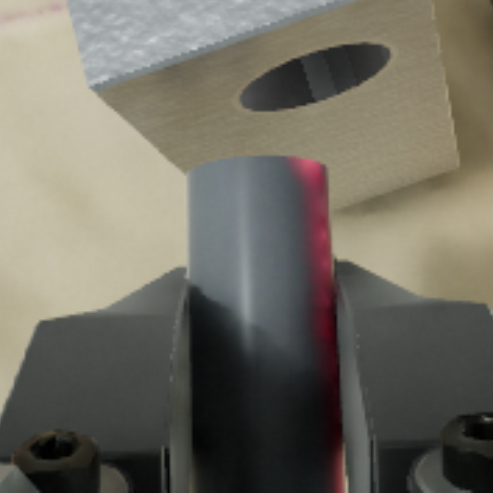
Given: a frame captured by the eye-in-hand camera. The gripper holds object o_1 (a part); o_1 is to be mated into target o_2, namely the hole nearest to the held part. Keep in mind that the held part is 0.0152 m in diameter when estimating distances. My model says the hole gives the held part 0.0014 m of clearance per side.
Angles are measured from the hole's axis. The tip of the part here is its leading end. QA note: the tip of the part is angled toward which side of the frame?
Right

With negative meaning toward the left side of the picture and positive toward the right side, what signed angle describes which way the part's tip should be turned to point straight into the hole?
-14.6°

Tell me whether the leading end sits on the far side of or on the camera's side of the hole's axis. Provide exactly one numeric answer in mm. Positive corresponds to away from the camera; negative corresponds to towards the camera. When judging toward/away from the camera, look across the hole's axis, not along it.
-3.8

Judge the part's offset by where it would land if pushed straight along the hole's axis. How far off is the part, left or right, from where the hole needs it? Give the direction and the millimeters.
9.3 mm left

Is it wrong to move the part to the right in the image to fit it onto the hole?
No

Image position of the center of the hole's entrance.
x=315, y=78

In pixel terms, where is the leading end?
x=257, y=173

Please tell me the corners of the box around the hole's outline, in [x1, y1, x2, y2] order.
[239, 43, 391, 111]

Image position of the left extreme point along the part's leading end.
x=186, y=178

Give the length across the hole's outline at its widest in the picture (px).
160

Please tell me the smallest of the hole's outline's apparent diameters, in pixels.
49

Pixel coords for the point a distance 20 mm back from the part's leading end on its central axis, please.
x=263, y=368

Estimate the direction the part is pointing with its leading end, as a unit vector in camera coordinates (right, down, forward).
[-0.04, -0.91, 0.41]

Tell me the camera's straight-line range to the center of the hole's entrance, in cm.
14.8 cm

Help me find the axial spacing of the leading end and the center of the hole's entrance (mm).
9.4

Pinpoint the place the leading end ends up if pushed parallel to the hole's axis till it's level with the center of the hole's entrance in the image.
x=233, y=93
